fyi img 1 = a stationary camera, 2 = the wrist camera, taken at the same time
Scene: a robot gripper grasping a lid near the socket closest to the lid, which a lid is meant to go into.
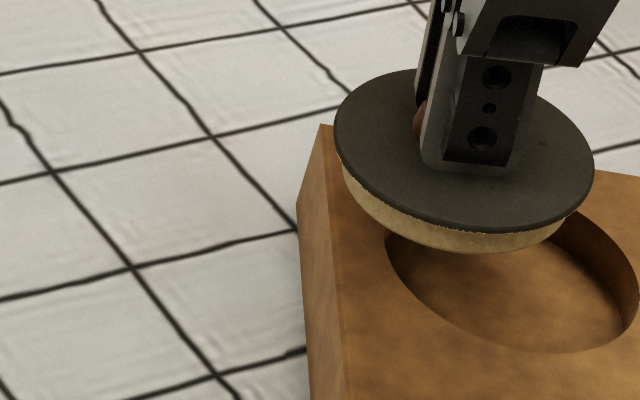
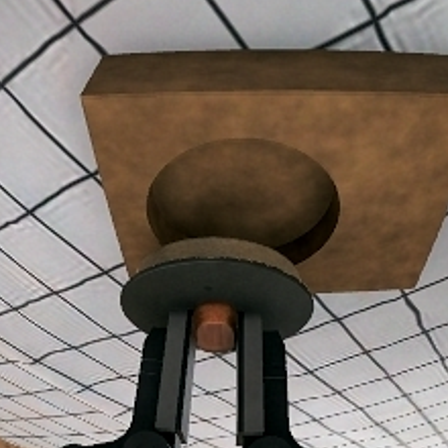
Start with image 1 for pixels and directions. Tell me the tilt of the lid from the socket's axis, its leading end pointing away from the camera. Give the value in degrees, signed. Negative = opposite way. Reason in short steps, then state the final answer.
Leading end at [455, 182]
10 mm back along its center line: [463, 147]
If it were straight, that would be at [467, 148]
The difference has a component of 0.8 px towards the camera
At about 2.46 px/mm, that's 0.8 / 2.46 = 0.3 mm
Its rear end leans asin(0.3 / 10) = 2° that way, so its leading end points away from the camera
=> 2

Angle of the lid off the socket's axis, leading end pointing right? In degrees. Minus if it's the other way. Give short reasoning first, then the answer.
Leading end at [455, 182]
10 mm back along its center line: [463, 147]
If it were straight, that would be at [467, 148]
The difference has a component of 3.8 px left
At about 4.43 px/mm, that's 3.8 / 4.43 = 0.9 mm
Its rear end leans asin(0.9 / 10) = 5° that way, so its leading end points right
=> 5

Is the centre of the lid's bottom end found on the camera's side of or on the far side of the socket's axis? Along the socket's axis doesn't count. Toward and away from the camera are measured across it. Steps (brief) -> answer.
Image 1: leading end at [455, 182], socket at [512, 261]
Image 2: leading end at [217, 284], socket at [243, 217]
Let g be the gap along the axis, d the offset away from image 1's camera, and s the offset to the right in image 1
s ≈ -18.6 mm
In image 1 it looks 12.2 mm out along the axis: 0.81 g + 0.59 d + 0.01 s = 12.2
In image 2 it looks -7.9 mm across the axis (right is positive): -0.95 d + 0.32 s = -7.9
Solving: g = 13.8 mm, d = 2.1 mm
=> far side
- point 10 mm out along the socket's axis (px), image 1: [525, 228]
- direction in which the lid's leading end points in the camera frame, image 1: [-0.15, 0.78, 0.61]
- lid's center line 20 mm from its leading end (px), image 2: [215, 340]
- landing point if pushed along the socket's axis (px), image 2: [219, 251]
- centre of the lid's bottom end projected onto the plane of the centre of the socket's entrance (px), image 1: [439, 228]
